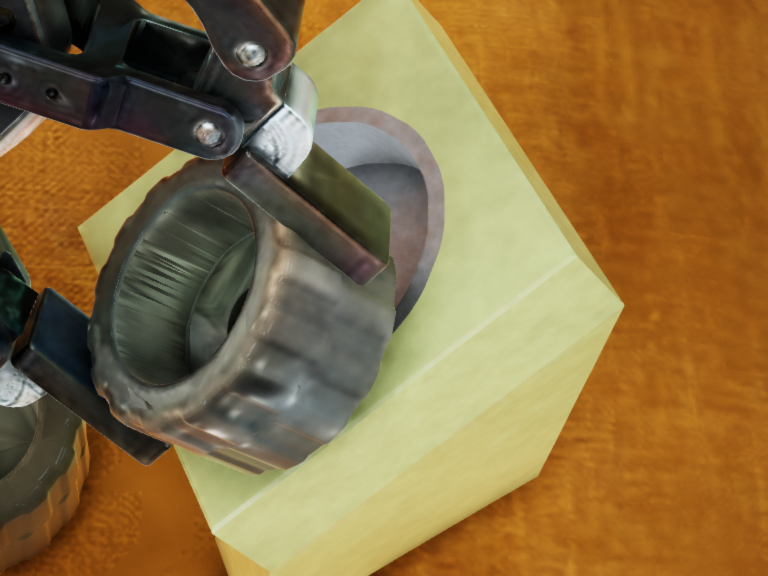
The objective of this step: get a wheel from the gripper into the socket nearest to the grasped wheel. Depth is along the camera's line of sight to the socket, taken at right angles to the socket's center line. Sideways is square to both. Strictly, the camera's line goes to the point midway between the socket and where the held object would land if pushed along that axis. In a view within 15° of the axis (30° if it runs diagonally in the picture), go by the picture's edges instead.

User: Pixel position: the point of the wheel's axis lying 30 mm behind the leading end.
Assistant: x=183, y=286
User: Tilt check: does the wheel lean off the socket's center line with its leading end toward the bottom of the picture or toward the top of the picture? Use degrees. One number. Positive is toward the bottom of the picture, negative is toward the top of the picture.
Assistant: -11
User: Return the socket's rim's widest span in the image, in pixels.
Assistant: 298 px
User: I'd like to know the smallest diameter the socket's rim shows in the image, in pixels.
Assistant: 212 px
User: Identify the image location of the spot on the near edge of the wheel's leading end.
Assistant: x=363, y=403
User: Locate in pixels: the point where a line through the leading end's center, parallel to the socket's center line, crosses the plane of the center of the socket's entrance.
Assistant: x=312, y=353
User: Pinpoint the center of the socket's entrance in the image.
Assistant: x=298, y=251
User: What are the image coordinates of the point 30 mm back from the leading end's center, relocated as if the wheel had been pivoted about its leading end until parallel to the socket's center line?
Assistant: x=209, y=269
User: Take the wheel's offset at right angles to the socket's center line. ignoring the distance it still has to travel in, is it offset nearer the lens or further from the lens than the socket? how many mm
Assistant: nearer the lens, 22 mm
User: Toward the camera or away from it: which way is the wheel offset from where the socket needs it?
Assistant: Toward
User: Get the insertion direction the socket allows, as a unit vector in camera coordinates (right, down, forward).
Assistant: [0.50, 0.45, 0.74]
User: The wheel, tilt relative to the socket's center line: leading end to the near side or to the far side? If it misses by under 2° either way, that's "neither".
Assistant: near side
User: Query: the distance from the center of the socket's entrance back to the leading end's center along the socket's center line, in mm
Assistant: 9 mm
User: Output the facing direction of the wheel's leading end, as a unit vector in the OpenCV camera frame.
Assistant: [0.68, 0.34, 0.65]
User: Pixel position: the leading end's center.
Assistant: x=290, y=335
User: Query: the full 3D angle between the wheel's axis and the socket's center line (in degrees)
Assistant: 13°
